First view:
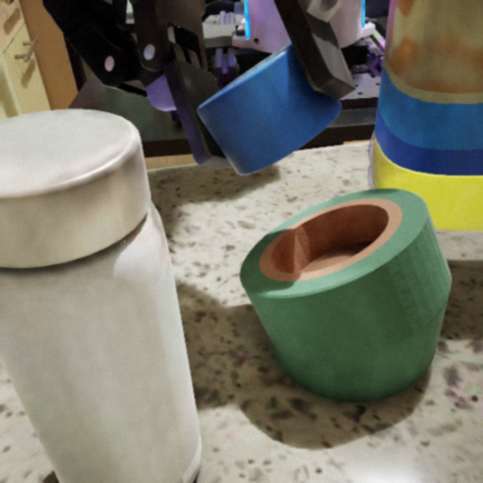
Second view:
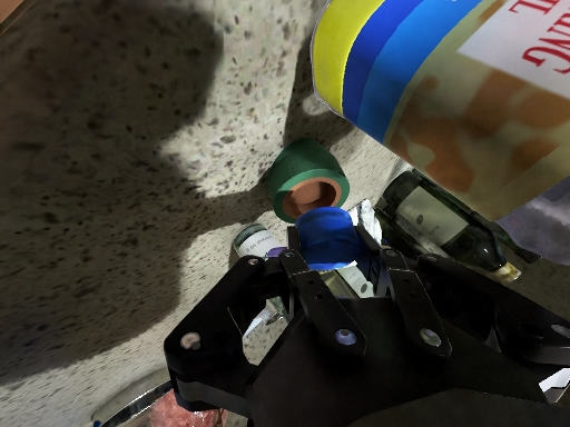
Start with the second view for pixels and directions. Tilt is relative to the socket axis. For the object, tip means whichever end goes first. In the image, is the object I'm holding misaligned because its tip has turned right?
Yes
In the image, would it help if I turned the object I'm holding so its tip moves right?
No
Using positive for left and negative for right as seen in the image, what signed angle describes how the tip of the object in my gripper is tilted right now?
-8°
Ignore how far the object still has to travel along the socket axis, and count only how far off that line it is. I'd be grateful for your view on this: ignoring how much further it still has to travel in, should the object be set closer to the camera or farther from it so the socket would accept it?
farther
